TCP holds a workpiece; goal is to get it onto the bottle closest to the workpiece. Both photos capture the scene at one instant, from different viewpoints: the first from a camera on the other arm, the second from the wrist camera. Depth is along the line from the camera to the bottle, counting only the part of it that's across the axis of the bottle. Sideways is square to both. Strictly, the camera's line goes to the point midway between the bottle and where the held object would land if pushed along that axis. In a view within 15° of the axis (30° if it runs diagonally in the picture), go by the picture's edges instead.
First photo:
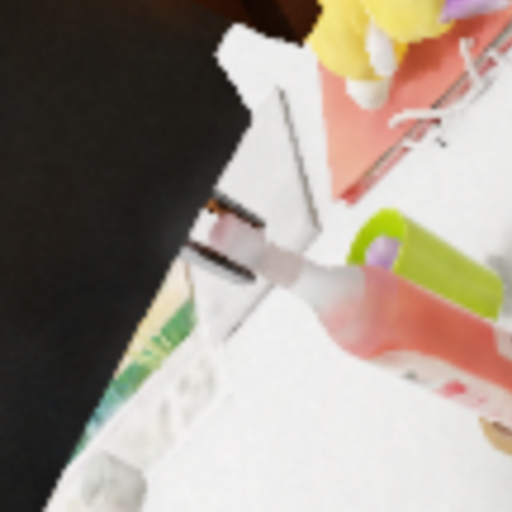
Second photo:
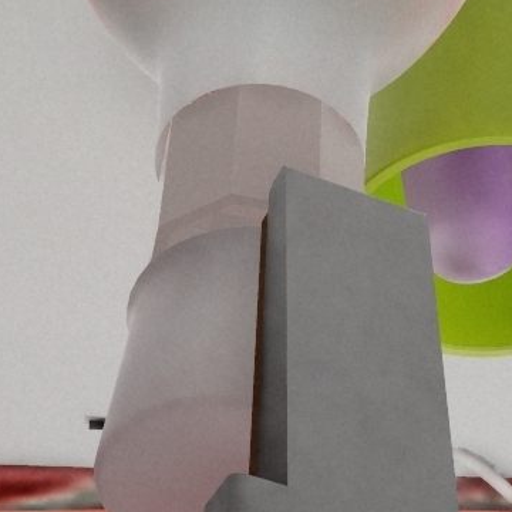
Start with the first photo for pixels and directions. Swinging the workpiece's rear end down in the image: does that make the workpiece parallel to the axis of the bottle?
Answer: yes

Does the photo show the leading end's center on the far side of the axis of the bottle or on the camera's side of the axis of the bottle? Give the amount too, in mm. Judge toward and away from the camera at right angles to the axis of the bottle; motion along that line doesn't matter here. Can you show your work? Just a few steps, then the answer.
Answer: The first photo: leading end at [251, 253], bottle at [266, 258]
The second photo: leading end at [271, 336], bottle at [252, 273]
Let g be the gap along the axis, d the offset away from the first photo's camera, and s the offset downward in the first photo
s ≈ 1.8 mm
In the first photo it looks 8.9 mm out along the axis: 0.91 g + 0.41 d = 8.9
In the second photo it looks 2.5 mm across the axis (right is positive): 0.67 d + 0.74 s = 2.5
Solving: g = 9.0 mm, d = 1.7 mm
=> far side, 1.7 mm

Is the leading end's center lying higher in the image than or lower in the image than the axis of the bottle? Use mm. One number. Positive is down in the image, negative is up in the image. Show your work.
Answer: Leading end at [251, 253], bottle at [266, 258]
Gap along the axis ≈ 9.0 mm
Pushed straight on, it lands at [264, 260]
Its miss has a component of 2.8 px down in the image
Scale that way ≈ 1.56 px/mm
Offset = 2.8 / 1.56 = 1.8 mm
=> 1.8

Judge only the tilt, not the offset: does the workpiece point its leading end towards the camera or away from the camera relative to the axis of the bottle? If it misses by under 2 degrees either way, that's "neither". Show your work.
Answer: If it were straight, the workpiece would be seen about 66° from end-on
It's seen about 61° from end-on
Its rear end leans 66 - 61 = 5° towards the camera, so its leading end points away from the camera
=> away

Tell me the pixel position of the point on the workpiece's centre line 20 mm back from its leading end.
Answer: [224, 236]

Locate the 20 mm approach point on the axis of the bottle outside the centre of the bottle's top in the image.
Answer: [237, 242]

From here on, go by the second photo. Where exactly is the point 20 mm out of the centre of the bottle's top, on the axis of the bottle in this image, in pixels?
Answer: [242, 416]

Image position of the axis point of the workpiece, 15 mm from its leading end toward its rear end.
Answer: [252, 445]

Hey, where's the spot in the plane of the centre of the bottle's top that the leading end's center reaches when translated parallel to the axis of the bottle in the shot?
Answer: [275, 275]
